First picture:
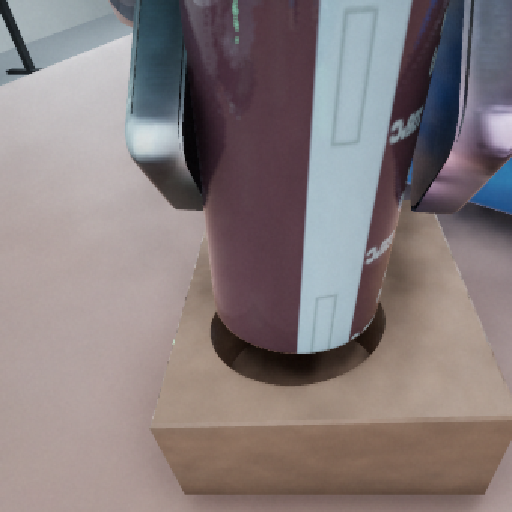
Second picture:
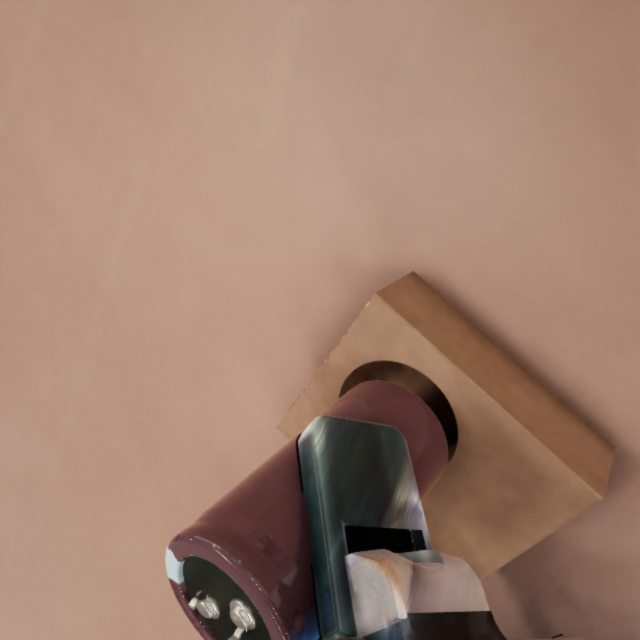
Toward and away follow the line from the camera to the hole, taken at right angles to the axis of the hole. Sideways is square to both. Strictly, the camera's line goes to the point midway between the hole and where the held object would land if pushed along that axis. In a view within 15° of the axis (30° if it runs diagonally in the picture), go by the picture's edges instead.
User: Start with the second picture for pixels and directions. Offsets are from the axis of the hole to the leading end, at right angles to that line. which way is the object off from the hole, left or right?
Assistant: right
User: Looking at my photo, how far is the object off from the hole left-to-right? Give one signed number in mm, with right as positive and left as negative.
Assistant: +1.7 mm
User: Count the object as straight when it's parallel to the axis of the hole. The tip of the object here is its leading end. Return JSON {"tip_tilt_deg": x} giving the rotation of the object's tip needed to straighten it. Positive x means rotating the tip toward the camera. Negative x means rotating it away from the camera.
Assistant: {"tip_tilt_deg": -6}
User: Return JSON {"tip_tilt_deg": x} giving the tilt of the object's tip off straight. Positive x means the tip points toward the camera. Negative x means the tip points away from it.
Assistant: {"tip_tilt_deg": 6}
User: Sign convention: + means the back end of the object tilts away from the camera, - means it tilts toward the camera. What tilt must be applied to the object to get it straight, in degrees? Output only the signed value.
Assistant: -6
